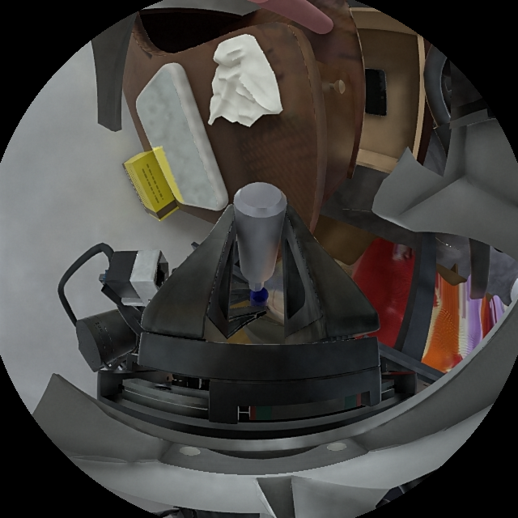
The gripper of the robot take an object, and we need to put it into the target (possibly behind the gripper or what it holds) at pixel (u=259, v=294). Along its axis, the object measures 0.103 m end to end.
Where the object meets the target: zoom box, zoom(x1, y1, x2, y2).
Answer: zoom(190, 240, 290, 340)
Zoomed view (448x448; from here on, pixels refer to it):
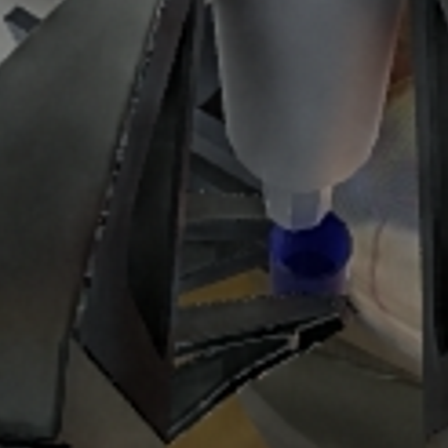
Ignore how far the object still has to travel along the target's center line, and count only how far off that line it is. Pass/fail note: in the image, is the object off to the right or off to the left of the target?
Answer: Off to the left
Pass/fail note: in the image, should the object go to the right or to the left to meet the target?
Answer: To the right
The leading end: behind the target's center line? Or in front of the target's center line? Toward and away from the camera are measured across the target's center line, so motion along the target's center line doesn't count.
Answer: behind
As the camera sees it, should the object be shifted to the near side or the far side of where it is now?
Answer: the near side
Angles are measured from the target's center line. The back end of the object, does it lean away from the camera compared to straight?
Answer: No
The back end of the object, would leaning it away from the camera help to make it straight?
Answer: Yes
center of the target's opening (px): (310, 243)
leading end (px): (296, 200)
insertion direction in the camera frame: [-0.03, 0.60, 0.80]
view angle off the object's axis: 24°
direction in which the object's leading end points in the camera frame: [-0.03, 0.53, 0.85]
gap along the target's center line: 11 mm
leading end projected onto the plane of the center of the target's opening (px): (295, 225)
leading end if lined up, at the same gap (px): (312, 219)
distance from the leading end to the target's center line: 5 mm
